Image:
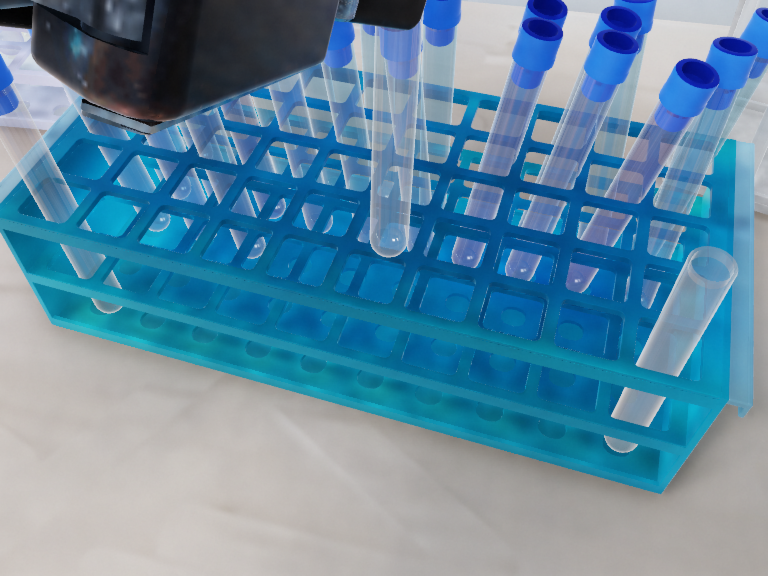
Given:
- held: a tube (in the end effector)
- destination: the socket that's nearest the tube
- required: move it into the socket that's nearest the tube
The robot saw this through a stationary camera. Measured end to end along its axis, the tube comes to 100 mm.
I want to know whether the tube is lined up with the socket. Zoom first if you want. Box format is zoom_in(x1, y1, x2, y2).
zoom_in(300, 130, 570, 400)
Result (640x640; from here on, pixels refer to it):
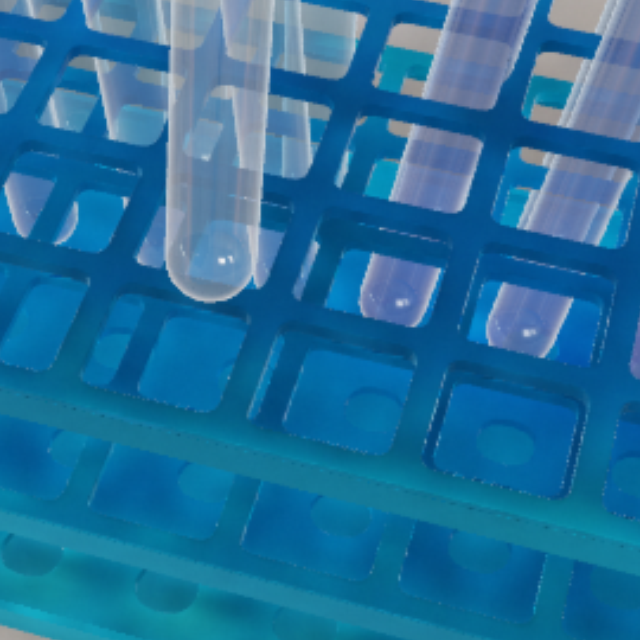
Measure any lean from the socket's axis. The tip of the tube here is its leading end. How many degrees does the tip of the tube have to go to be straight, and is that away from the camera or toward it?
11°, away from the camera
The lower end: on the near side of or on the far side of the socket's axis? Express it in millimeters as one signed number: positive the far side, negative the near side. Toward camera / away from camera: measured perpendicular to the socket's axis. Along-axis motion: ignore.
3.8
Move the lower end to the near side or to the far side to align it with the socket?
Near side
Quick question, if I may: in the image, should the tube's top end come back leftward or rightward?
It should come back 3° leftward.
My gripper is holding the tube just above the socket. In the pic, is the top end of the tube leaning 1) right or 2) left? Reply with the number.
1
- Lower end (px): (209, 292)
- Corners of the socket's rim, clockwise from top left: (121, 279), (255, 310), (214, 415), (74, 380)
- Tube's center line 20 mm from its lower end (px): (215, 163)
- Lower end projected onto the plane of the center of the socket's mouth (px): (209, 321)
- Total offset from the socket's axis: 6.9 mm
